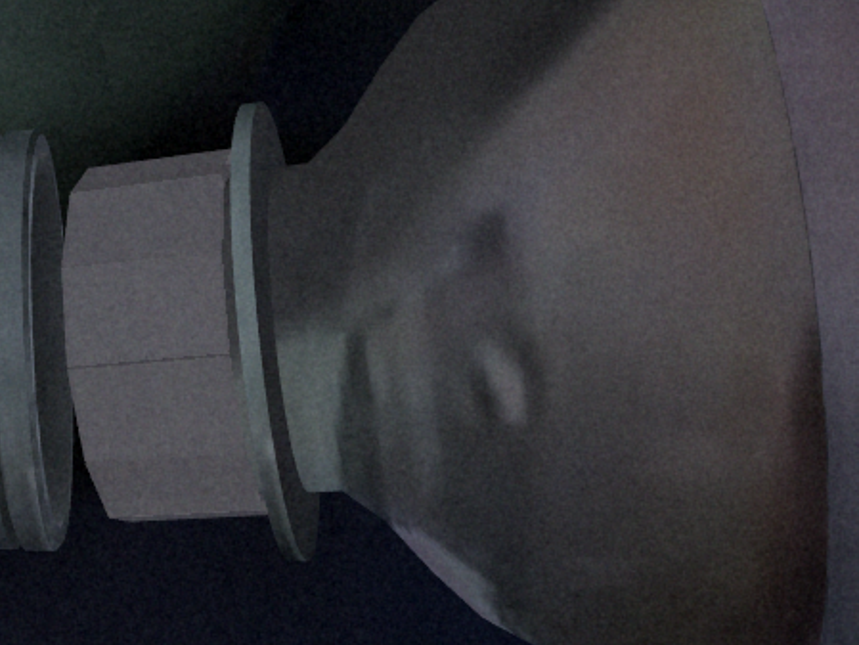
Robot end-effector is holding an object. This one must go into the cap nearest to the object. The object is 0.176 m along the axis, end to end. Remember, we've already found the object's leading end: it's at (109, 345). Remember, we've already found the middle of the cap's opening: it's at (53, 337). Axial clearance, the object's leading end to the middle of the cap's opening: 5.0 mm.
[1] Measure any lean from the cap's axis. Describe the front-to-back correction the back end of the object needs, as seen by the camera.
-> Leaning away from the camera
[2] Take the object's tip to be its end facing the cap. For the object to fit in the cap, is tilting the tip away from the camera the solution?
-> No
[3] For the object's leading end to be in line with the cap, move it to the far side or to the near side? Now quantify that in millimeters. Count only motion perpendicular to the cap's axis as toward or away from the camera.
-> near side, 1.7 mm
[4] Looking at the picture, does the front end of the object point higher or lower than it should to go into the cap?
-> lower
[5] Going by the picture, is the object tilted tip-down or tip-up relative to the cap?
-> tip-down
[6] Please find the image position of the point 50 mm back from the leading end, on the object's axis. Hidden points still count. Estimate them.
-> (714, 289)
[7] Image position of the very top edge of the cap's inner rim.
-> (44, 150)
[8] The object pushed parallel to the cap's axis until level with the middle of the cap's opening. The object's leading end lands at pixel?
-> (55, 348)
